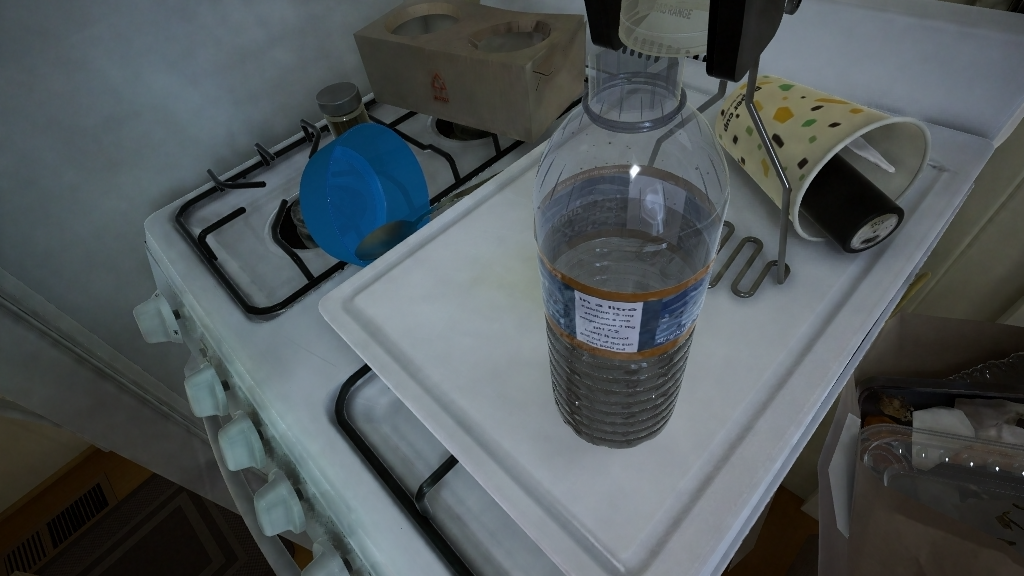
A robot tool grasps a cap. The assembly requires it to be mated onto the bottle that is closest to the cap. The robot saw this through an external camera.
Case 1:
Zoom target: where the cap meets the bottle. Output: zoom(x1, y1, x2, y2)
zoom(520, 0, 830, 310)
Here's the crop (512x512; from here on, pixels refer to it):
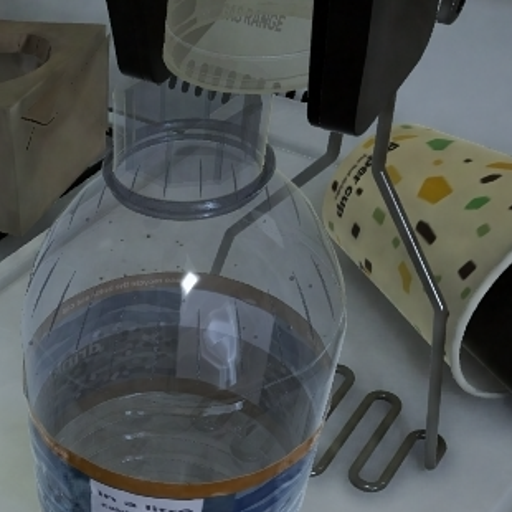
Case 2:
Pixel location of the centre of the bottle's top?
(191, 96)
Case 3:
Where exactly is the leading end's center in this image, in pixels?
(257, 50)
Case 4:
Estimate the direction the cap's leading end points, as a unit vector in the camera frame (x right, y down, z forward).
[0.12, 0.63, 0.76]
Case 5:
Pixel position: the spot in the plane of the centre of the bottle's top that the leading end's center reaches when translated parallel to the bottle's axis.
(251, 96)
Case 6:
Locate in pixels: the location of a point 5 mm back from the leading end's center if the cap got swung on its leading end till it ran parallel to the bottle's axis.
(262, 13)
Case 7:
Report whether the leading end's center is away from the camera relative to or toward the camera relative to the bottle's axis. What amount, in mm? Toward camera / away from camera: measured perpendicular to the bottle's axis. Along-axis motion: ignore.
0 mm
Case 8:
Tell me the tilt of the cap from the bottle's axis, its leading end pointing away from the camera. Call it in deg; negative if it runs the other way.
0
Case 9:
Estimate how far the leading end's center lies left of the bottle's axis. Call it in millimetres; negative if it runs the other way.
-9
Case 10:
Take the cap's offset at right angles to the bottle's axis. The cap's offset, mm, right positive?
9 mm
